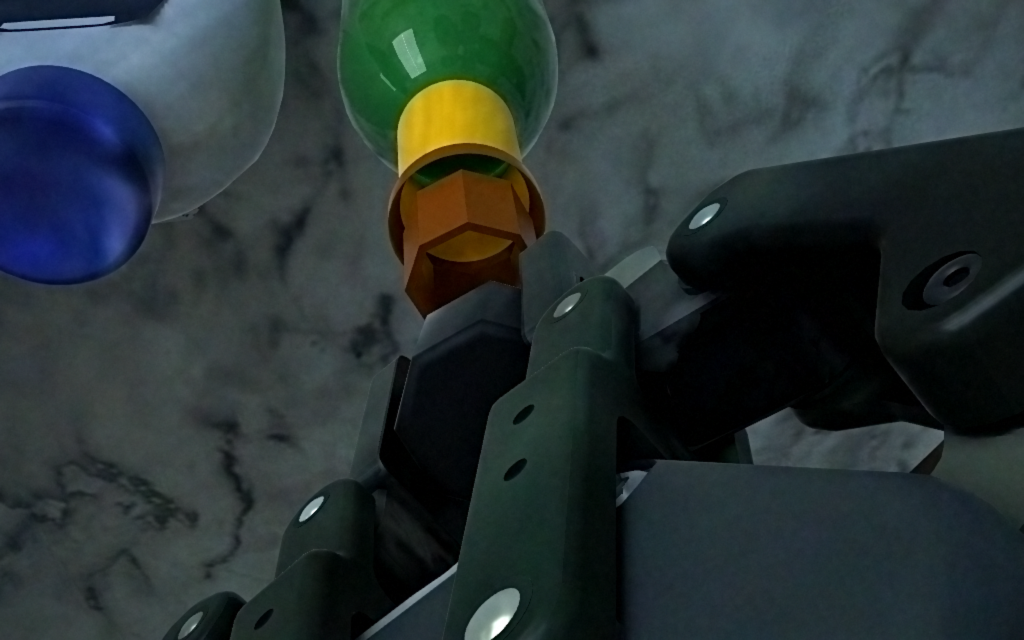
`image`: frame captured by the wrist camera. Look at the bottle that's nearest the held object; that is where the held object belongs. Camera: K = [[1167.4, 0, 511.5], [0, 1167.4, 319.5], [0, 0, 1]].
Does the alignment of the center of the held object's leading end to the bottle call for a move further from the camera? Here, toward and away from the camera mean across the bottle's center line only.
no
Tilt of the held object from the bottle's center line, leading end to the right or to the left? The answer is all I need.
right
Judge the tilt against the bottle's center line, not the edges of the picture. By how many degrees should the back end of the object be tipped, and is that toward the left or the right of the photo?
6°, toward the right.
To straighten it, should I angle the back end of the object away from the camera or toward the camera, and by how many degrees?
Away from the camera, 17 degrees
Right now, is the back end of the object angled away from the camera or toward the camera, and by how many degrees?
Toward the camera, 17 degrees
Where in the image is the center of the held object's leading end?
(503, 365)
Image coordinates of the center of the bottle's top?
(474, 283)
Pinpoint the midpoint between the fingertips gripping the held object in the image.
(509, 349)
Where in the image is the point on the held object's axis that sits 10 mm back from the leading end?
(500, 390)
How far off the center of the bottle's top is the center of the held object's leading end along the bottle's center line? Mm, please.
18.3 mm
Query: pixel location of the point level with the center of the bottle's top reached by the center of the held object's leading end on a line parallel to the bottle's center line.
(494, 298)
